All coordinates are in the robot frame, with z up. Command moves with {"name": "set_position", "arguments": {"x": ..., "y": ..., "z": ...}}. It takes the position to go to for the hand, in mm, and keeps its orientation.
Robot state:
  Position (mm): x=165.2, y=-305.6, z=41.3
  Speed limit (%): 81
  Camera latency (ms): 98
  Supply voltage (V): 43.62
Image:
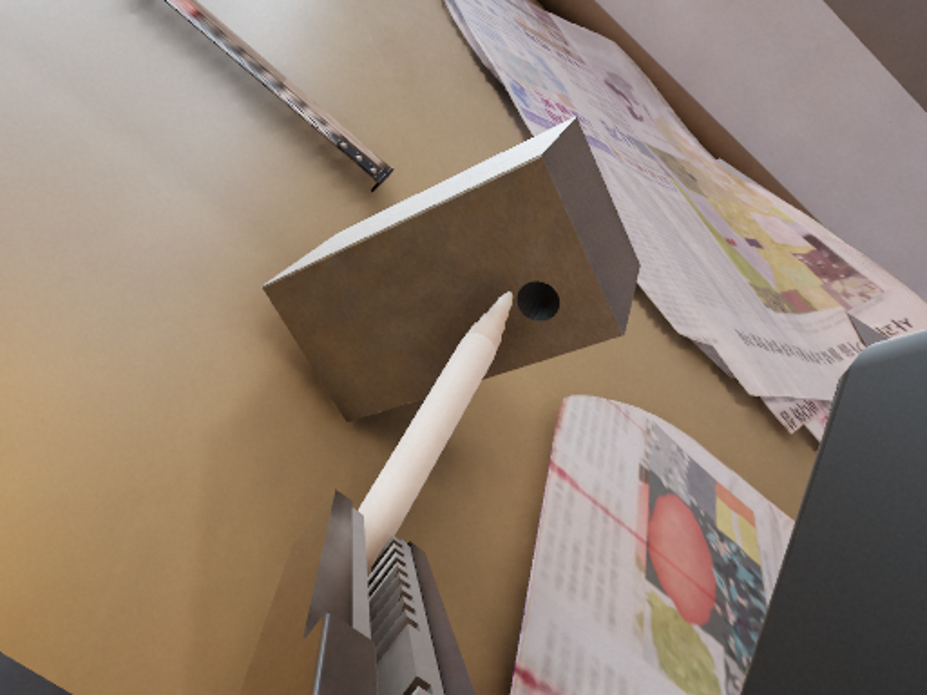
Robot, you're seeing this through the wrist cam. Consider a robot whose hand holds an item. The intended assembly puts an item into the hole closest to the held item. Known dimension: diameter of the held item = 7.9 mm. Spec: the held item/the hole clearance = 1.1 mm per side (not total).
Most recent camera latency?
98 ms
